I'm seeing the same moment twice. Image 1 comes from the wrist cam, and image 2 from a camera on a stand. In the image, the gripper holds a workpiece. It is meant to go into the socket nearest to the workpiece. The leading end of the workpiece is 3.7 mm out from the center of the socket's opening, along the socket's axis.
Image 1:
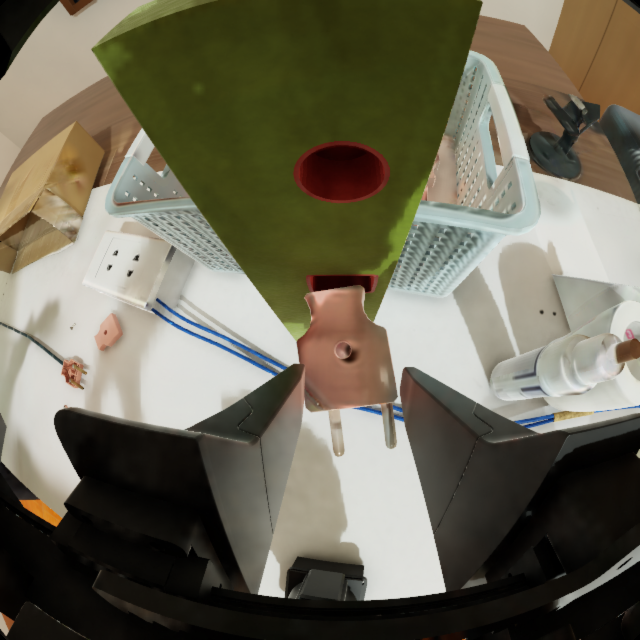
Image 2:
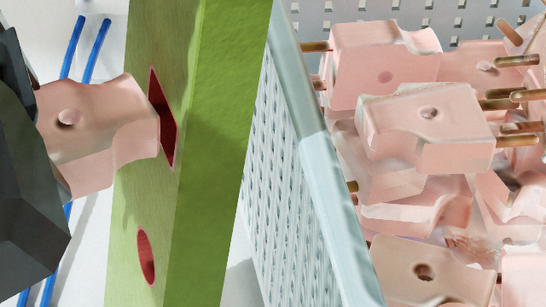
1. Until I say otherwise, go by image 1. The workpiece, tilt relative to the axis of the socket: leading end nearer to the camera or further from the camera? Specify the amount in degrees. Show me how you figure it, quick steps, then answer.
If it were straight, the workpiece would be seen about 71° from end-on
It's seen about 70° from end-on
Its back end leans 71 - 70 = 1° nearer to the camera, so its leading end points further from the camera
Answer: further, 1°

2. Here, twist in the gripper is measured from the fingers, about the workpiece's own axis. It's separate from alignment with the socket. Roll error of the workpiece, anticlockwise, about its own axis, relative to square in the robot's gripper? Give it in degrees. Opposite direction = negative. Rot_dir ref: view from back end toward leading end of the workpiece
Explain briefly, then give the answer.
Across its leading end, its midline runs from x=306, y=298 to x=364, y=289
Square in the fingers, that would run from x=306, y=296 to x=364, y=290
So it's rolled about 8° anticlockwise
Answer: 8

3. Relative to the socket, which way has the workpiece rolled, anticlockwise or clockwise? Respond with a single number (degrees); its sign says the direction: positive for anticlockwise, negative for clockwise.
6

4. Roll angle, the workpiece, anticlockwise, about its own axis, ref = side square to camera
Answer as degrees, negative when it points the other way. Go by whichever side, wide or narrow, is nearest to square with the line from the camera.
4
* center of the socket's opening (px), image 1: x=342, y=284
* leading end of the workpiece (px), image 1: x=335, y=293
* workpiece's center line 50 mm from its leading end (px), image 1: x=351, y=428
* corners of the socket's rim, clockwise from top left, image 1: x=308, y=276, x=375, y=275, x=371, y=292, x=313, y=292
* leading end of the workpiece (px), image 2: x=146, y=113
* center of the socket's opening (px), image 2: x=161, y=117
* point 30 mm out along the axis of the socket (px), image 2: x=55, y=135
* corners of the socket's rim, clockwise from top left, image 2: x=151, y=65, x=177, y=126, x=171, y=170, x=146, y=108
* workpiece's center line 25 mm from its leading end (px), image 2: x=60, y=135
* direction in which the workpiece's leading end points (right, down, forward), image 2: [0.88, -0.25, 0.39]
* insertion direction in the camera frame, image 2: [0.93, -0.17, 0.32]
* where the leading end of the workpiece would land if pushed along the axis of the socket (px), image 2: x=158, y=110
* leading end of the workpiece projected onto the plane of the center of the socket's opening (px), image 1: x=335, y=284

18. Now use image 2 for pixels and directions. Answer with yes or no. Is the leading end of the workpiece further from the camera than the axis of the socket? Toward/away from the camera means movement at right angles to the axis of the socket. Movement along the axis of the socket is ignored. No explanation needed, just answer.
yes

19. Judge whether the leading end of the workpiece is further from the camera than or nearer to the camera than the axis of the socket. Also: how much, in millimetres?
further, 1.7 mm
